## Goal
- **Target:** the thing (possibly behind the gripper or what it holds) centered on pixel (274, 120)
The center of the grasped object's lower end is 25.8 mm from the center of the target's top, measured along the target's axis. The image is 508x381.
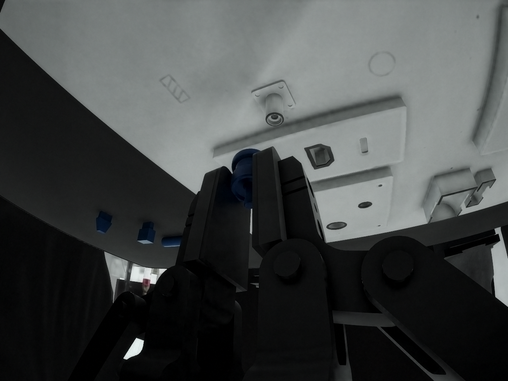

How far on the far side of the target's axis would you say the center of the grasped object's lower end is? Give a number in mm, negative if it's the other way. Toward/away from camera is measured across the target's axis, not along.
-0.8
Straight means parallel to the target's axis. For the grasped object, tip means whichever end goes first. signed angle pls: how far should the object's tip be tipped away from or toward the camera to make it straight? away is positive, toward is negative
-17°
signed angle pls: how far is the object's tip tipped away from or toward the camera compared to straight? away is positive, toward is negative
+17°
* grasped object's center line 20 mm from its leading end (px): (249,200)
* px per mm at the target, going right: 2.2
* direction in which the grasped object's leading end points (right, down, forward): [0.02, -0.68, 0.74]
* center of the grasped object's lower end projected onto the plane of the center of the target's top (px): (253,118)
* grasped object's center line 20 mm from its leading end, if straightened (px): (248,210)
